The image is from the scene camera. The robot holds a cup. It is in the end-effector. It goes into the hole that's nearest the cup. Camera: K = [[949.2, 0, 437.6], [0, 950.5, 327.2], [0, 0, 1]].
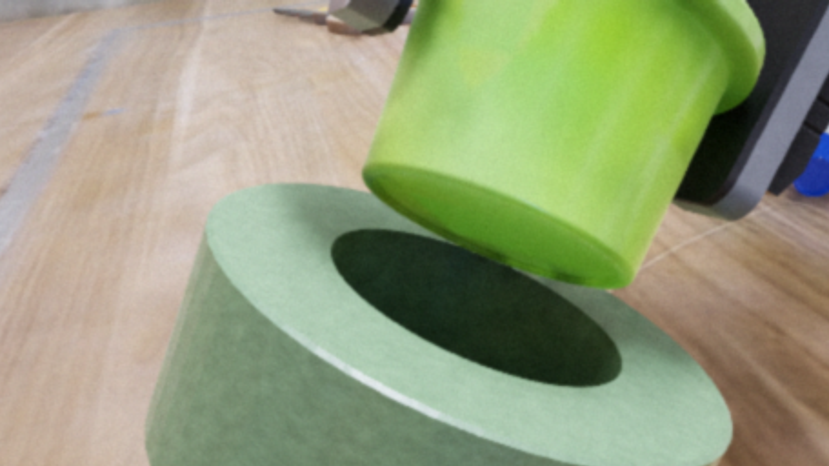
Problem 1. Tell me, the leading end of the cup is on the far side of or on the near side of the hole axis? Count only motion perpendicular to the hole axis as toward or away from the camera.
Near side
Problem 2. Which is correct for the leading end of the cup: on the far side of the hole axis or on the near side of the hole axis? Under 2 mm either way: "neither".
Near side
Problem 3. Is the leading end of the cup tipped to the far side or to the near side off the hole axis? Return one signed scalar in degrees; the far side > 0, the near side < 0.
-27
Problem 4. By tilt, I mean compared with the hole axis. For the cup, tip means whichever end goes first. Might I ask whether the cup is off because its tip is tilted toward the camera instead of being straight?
Yes
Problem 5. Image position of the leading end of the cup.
x=494, y=233
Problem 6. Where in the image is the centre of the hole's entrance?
x=479, y=300
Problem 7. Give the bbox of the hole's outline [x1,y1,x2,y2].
[330, 228, 622, 387]
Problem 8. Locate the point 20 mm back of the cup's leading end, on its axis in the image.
x=546, y=103
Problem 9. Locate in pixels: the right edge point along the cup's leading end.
x=629, y=287
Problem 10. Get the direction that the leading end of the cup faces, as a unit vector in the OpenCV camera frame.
[-0.38, 0.92, -0.10]
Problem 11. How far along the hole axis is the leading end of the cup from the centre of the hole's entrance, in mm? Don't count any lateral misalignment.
12 mm
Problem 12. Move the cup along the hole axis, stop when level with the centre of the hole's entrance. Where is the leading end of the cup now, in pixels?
x=460, y=310
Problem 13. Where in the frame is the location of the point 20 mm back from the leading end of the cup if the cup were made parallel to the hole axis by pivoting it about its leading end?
x=553, y=97
